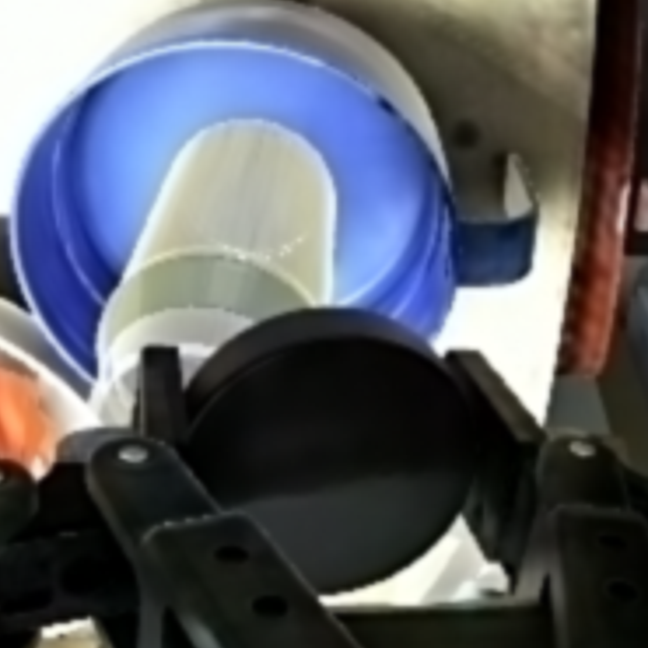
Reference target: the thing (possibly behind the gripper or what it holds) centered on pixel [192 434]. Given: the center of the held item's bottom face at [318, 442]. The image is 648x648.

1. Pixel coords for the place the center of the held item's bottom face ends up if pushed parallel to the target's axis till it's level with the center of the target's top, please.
[321, 407]
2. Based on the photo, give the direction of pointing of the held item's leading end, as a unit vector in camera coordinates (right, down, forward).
[0.05, -0.42, 0.90]
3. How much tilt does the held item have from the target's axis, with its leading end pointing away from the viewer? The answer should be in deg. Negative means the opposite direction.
10
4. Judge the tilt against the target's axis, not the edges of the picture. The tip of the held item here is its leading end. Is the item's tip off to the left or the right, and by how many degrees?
The left, 11°
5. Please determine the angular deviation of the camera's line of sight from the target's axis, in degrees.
41 deg
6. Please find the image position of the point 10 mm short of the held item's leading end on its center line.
[328, 475]
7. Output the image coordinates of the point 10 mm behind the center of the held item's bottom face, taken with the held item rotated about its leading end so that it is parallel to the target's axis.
[314, 482]
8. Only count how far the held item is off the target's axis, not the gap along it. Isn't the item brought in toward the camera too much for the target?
Yes
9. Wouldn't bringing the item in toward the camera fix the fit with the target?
No
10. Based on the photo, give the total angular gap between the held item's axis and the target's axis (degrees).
15 deg
